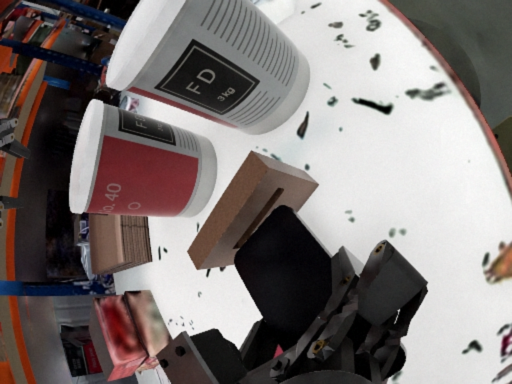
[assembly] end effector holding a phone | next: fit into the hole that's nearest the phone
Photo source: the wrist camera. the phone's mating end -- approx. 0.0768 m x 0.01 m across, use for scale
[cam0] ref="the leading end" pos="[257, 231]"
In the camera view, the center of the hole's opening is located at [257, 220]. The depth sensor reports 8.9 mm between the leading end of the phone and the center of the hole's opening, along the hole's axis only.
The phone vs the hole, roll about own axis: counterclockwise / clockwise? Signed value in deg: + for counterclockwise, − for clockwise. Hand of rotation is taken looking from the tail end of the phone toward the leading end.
-5.5
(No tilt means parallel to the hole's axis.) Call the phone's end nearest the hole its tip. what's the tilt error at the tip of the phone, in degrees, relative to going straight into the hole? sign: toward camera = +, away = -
-7.2°
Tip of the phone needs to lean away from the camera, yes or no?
No
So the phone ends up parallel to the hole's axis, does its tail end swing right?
yes
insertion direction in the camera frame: [-0.55, -0.63, 0.55]
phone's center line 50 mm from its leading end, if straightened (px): [291, 273]
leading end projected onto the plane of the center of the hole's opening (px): [252, 224]
